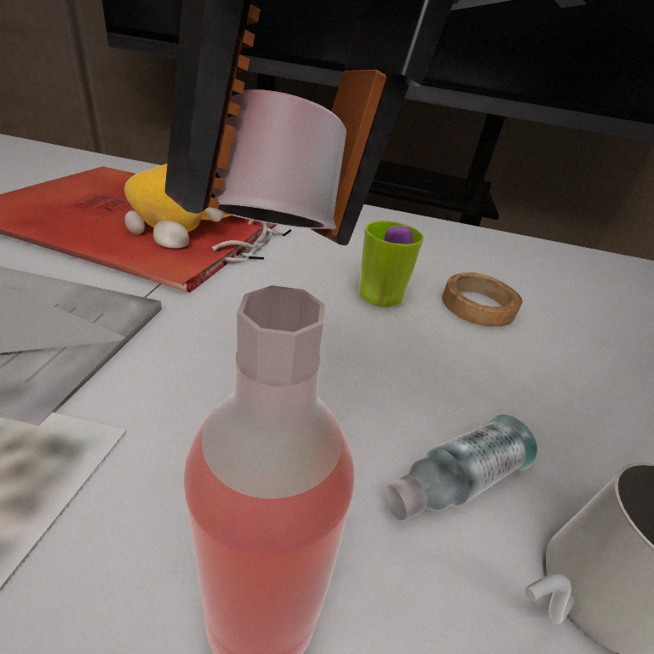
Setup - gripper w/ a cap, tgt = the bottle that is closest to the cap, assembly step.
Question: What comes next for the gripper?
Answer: Tilt the cap's top 5 degrees left and 28 degrees toward the camera, pivoting on its leading end. Move the cap 4.4 mm right and 1.0 mm toward the camera. Then guide it straight on.
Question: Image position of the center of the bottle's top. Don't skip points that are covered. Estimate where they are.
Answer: x=282, y=308
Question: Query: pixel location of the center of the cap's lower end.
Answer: x=270, y=217
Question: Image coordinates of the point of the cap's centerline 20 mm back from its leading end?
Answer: x=282, y=129
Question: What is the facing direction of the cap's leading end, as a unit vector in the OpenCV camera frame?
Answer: [-0.16, 0.98, 0.13]
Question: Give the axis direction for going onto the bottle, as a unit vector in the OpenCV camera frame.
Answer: [-0.12, 0.80, 0.58]
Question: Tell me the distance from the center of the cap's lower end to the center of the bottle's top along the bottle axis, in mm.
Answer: 25.0 mm
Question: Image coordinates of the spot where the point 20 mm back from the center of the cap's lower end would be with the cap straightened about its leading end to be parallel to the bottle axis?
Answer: x=274, y=124
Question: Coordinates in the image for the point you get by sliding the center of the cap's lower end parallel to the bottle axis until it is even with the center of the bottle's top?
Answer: x=266, y=305
